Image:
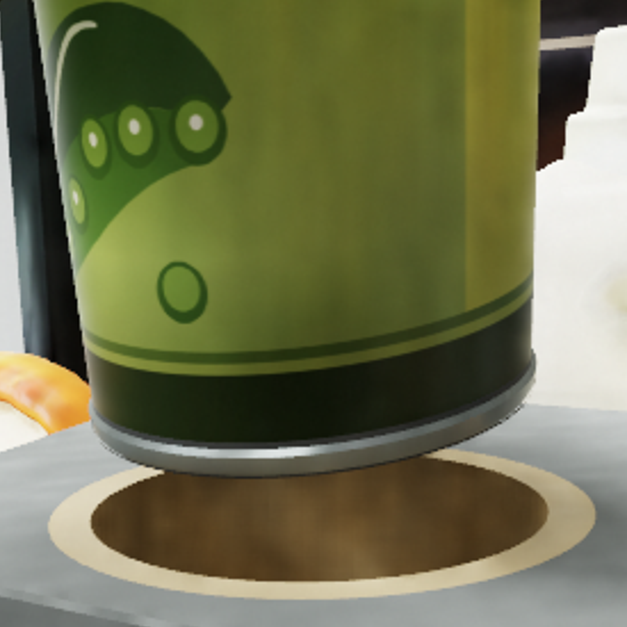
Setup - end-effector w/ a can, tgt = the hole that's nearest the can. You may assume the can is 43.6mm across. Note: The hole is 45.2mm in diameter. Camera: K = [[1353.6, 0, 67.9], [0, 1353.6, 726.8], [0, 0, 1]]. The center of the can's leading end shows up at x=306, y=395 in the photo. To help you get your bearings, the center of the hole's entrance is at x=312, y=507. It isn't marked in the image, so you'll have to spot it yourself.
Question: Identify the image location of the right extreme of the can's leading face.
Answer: x=533, y=373
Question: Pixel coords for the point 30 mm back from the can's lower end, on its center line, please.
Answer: x=286, y=67
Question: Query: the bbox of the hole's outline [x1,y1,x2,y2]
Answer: [90, 451, 548, 582]
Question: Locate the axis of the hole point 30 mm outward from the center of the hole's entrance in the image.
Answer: x=314, y=190
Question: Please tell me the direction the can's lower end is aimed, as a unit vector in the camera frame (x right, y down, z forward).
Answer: [0.15, 0.85, 0.51]
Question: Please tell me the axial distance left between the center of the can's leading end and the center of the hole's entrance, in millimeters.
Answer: 10.6 mm
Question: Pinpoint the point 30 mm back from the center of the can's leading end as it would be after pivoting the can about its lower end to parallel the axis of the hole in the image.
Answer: x=307, y=62
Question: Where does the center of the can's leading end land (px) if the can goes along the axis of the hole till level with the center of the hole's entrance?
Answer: x=306, y=499
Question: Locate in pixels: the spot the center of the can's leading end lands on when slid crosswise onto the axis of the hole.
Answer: x=313, y=402
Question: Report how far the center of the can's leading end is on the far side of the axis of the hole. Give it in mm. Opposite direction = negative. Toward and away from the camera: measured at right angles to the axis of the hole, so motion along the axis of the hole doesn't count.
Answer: 3.2
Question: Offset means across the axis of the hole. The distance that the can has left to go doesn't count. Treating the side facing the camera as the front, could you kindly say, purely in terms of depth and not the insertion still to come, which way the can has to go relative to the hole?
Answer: Toward the front
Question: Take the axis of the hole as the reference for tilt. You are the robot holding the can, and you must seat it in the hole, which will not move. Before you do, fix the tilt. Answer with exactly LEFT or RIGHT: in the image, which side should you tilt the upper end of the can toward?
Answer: RIGHT
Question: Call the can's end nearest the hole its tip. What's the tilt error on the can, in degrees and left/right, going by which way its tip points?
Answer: 4° right
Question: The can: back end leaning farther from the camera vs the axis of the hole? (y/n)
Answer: No
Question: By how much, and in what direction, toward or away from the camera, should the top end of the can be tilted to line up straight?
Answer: 6° away from the camera
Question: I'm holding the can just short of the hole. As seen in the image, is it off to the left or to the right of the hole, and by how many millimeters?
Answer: To the left, 0.7 mm
